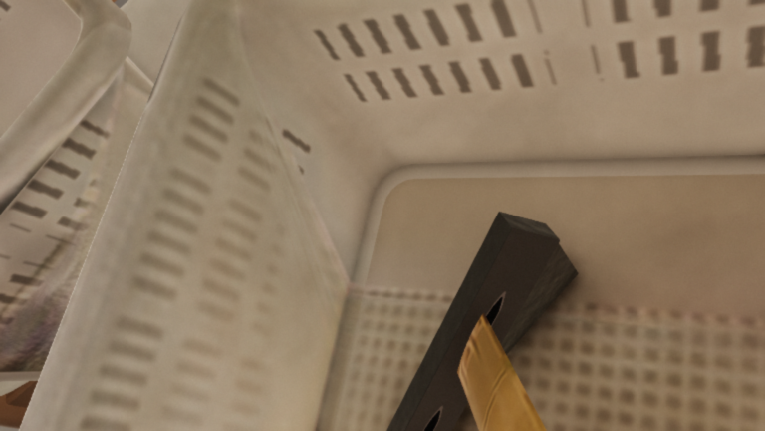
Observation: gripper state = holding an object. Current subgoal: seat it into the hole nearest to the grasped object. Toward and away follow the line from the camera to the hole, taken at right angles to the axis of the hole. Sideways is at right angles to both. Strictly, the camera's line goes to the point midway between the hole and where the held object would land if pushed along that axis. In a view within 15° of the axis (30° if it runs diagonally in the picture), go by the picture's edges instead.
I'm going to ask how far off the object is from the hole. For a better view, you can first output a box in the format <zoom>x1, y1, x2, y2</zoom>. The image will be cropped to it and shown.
<zoom>370, 171, 630, 431</zoom>
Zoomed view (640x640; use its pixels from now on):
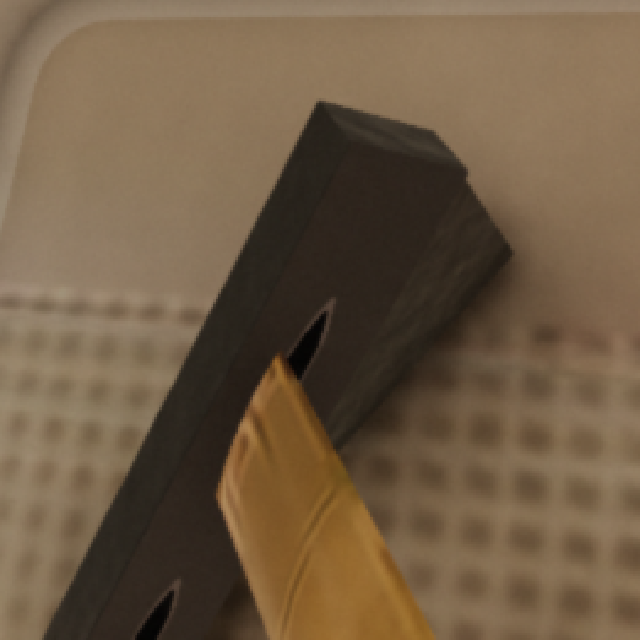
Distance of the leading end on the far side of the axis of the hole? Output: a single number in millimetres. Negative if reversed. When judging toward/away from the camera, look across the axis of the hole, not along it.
-15.3
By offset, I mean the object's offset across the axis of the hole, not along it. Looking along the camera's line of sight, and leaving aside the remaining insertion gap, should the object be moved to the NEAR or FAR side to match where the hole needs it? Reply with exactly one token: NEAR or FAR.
FAR
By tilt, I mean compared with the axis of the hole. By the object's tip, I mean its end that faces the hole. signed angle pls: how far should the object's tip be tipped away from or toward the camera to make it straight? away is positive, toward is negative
-13°
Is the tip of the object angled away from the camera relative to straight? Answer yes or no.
yes
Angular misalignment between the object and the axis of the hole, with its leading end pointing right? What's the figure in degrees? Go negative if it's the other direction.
1
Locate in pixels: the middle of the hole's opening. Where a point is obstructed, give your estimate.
x=290, y=376
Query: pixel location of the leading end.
x=248, y=424
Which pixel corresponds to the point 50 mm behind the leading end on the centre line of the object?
x=319, y=584
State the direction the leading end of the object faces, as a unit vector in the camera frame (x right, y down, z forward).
[-0.09, -0.31, 0.95]
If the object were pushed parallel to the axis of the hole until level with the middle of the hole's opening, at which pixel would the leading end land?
x=212, y=353
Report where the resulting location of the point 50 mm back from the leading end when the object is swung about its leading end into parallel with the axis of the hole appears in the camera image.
x=350, y=628
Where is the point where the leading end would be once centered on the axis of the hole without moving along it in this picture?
x=329, y=446
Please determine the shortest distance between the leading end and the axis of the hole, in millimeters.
19.4 mm
